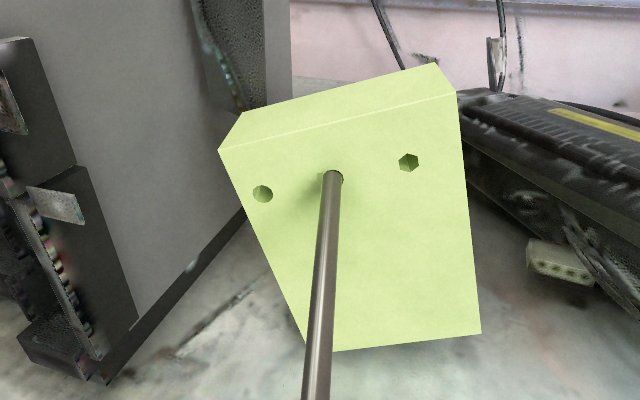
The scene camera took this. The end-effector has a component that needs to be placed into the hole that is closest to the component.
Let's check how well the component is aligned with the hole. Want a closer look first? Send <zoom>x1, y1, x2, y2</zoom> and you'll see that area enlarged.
<zoom>250, 130, 390, 270</zoom>
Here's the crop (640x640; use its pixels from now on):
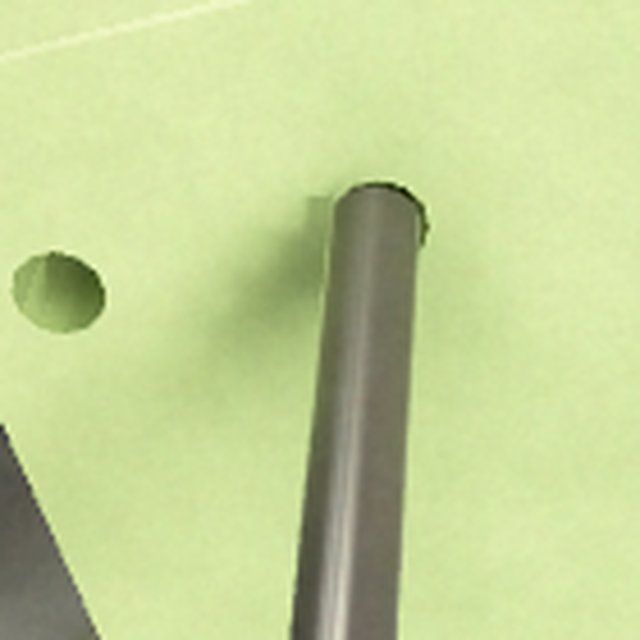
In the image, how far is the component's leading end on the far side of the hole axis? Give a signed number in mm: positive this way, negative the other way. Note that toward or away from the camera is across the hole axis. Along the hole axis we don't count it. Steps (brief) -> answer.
Leading end at x=375, y=218, hole at x=379, y=224
Gap along the axis ≈ 2.1 mm
Pushed straight in, it lands at x=376, y=201
Its miss has a component of 23.1 px to the near side
Scale that way ≈ 13.97 px/mm
Offset = 23.1 / 13.97 = 1.7 mm
So: -1.7
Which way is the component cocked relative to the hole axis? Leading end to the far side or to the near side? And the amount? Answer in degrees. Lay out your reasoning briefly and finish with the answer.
Leading end at x=375, y=218
20 mm back along its center line: x=354, y=489
If it were straight, that would be at x=358, y=406
The difference has a component of 94.1 px to the far side
At about 15.1 px/mm, that's 94.1 / 15.1 = 6.2 mm
Its tail end leans asin(6.2 / 20) = 18° that way, so its leading end points to the near side
So: Near side, 18°
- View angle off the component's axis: 48°
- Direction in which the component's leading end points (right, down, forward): [0.08, -0.77, 0.63]
